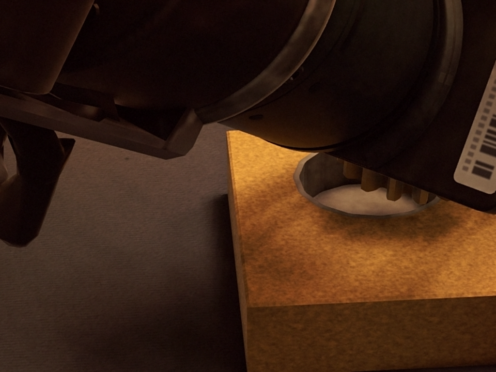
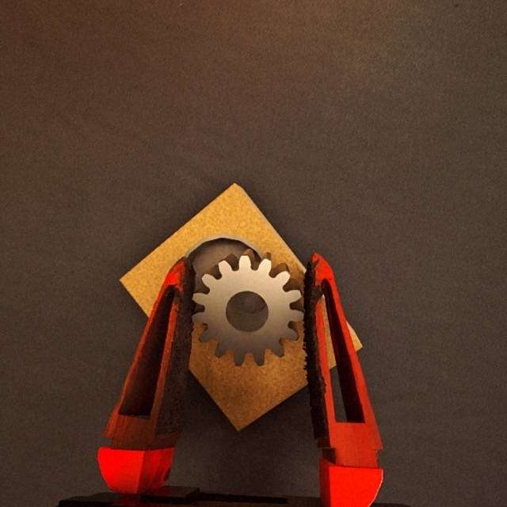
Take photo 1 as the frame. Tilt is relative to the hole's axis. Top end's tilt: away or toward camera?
toward

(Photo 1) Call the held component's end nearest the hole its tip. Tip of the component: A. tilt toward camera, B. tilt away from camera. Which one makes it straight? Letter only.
A

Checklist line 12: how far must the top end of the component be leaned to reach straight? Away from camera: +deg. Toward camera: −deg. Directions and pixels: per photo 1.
2°

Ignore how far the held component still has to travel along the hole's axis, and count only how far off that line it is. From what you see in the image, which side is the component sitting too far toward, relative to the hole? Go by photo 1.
The right

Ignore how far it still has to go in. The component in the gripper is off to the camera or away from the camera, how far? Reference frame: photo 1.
To the camera, 10.2 mm.

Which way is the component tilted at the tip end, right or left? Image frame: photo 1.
Left

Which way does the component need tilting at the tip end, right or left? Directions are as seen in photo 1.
Right
